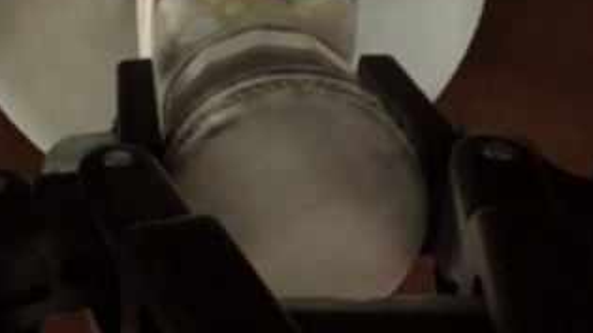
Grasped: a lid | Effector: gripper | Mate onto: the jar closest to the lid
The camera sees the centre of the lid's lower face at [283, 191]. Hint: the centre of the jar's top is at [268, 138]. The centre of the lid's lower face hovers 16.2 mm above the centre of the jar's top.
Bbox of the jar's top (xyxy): [164, 45, 372, 222]
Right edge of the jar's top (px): [370, 108]
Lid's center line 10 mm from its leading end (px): [295, 218]
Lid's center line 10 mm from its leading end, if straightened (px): [294, 228]
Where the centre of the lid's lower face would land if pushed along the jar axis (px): [266, 139]

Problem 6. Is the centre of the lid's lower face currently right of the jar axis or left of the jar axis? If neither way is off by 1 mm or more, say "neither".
neither

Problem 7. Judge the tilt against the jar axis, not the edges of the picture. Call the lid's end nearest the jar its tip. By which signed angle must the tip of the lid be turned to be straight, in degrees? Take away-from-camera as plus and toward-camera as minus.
-10.2°

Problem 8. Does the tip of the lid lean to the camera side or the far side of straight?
It leans to the far side, by 10.2°.

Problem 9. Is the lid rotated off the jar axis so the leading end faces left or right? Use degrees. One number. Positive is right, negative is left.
-3.0
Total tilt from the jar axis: 10.6 deg
